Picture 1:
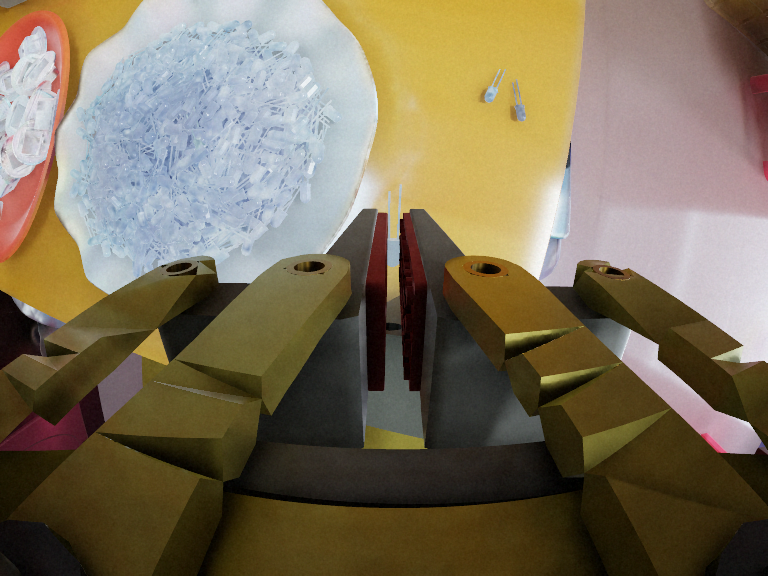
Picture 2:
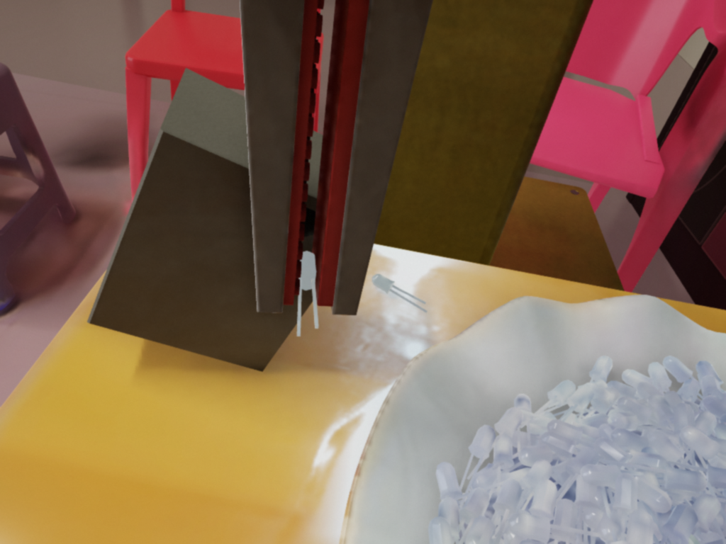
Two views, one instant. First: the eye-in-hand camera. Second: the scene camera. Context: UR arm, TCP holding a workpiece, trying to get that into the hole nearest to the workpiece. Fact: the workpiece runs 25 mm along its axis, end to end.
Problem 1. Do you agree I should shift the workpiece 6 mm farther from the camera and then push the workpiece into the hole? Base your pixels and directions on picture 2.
Not yet. Tilt the workpiece's back end 6° farther from the camera, pivoting on its leading end. Then make that move, and guide it straight in.
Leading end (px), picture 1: (392, 266)
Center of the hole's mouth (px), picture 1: (389, 326)
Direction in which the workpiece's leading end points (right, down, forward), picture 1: [-0.04, 0.96, 0.28]
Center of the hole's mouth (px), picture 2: (304, 222)
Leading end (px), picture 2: (306, 256)
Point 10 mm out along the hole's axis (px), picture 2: (305, 247)
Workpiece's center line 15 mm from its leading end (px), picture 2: (306, 299)
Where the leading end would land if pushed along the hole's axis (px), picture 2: (305, 201)
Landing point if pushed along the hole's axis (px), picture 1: (390, 332)

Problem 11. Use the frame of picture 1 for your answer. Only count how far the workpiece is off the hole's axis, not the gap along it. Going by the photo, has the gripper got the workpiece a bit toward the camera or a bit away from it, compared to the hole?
A bit toward the camera, 6 mm.

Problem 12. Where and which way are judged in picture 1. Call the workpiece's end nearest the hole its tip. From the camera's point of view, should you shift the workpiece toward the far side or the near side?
The far side
